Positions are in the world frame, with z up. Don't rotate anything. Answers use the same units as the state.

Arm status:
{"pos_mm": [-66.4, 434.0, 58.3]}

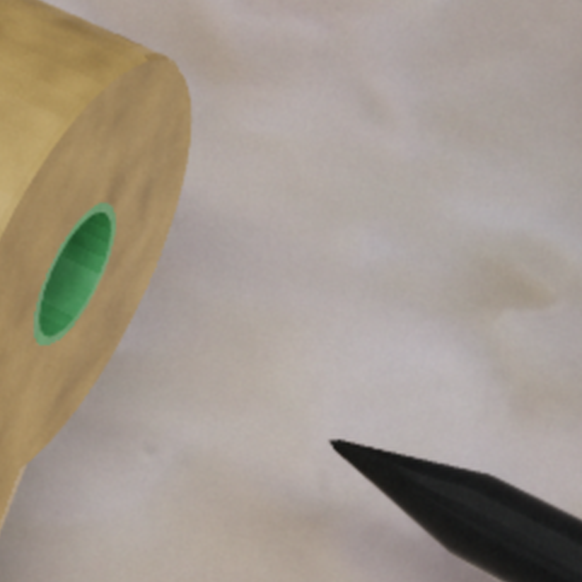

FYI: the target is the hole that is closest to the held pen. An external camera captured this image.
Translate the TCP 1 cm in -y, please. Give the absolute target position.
[-66.4, 424.0, 58.3]
